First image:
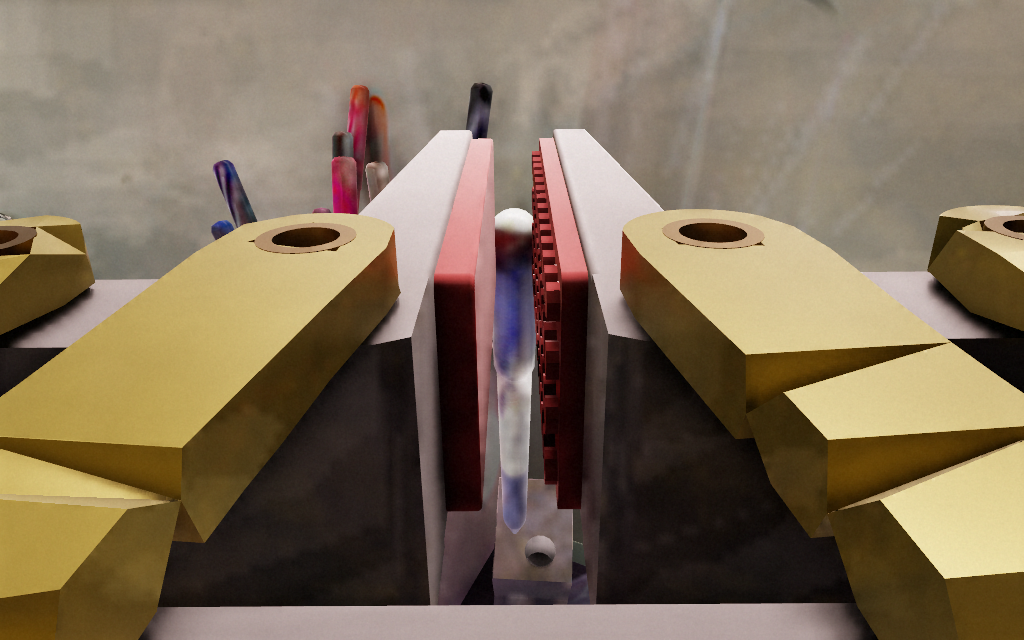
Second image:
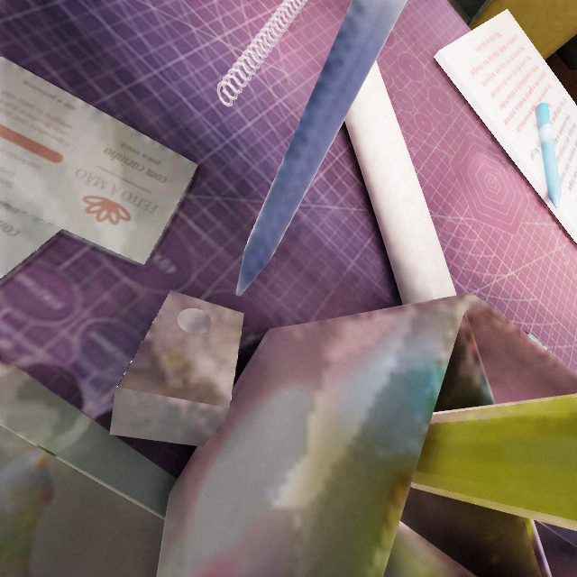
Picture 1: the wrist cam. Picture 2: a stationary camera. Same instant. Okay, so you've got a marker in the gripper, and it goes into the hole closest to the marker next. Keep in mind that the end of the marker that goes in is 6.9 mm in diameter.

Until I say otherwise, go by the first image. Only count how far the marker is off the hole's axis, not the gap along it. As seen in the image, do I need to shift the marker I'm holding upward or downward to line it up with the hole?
downward
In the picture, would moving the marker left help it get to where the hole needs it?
No
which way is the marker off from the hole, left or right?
left
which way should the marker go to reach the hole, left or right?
right
